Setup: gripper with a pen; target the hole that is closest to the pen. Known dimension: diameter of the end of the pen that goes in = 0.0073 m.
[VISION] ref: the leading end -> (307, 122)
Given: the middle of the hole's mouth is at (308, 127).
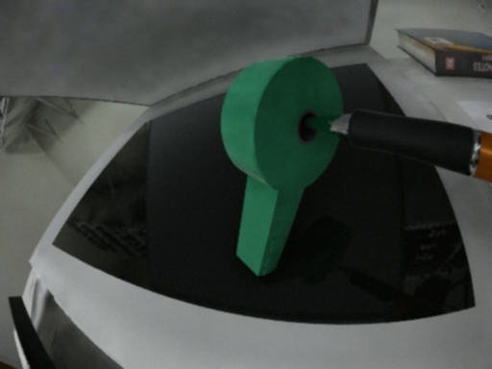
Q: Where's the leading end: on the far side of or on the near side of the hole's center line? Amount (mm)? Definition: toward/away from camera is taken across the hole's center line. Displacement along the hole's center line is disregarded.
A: near side, 5 mm

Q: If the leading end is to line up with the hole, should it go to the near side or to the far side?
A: far side

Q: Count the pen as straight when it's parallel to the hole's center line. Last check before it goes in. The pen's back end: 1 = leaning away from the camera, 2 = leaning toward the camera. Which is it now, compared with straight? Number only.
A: 1

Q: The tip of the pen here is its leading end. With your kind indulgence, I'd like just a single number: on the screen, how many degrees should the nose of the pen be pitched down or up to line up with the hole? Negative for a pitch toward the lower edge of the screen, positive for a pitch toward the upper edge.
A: +6°

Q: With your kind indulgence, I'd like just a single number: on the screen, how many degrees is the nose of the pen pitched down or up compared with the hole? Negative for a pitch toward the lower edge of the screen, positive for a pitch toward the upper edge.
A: -6°
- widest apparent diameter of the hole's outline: 29 px
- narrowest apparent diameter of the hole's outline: 18 px
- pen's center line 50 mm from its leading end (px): (458, 148)
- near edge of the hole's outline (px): (299, 125)
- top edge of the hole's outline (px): (311, 112)
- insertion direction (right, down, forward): [-0.58, -0.36, 0.73]
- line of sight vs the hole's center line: 53 degrees
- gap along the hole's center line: 2 mm
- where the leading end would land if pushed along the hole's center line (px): (301, 121)
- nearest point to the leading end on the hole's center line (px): (313, 128)
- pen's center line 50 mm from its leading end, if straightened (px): (454, 169)
